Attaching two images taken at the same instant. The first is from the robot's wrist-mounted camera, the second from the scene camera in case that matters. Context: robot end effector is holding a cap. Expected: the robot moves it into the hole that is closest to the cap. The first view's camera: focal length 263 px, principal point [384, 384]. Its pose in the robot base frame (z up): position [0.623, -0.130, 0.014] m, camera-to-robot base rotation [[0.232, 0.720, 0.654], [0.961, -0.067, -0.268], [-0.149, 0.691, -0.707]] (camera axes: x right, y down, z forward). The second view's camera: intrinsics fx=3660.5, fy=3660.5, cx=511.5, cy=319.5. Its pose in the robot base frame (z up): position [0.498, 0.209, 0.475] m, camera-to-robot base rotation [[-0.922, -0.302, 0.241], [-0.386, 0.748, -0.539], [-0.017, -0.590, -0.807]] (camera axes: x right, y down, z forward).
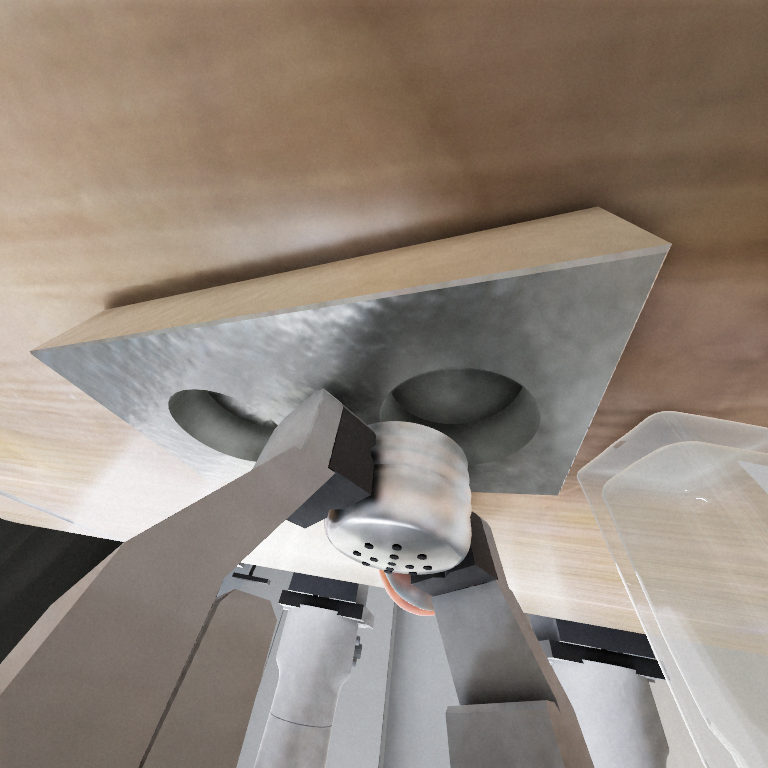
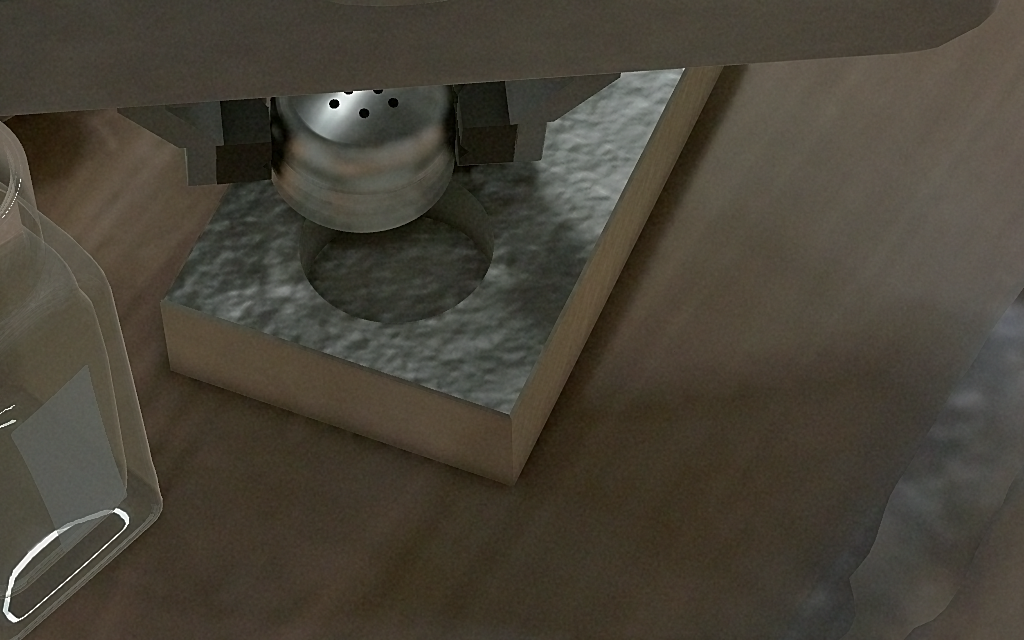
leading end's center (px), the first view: [402, 464]

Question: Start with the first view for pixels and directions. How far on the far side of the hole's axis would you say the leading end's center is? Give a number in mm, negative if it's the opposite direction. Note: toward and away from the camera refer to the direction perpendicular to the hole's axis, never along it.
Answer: 14.8

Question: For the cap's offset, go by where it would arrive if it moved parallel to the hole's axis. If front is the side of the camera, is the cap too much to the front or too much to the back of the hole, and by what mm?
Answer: Too much to the back, 14.8 mm.

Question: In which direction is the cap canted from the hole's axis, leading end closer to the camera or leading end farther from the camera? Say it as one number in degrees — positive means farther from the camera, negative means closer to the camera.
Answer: 5

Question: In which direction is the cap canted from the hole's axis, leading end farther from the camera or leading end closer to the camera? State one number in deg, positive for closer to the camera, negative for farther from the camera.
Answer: -5
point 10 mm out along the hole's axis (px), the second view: [394, 208]
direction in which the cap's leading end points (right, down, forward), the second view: [-0.05, 0.54, 0.84]
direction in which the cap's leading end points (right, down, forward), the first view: [0.14, -0.63, 0.77]
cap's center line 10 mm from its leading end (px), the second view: [361, 121]
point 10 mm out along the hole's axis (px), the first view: [456, 467]
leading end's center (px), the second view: [360, 155]
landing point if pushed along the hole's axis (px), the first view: [403, 457]
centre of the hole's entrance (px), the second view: [396, 244]
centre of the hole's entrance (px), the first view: [454, 426]
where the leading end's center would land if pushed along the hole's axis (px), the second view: [361, 163]

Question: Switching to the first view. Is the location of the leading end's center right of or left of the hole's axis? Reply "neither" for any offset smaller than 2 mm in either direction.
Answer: left
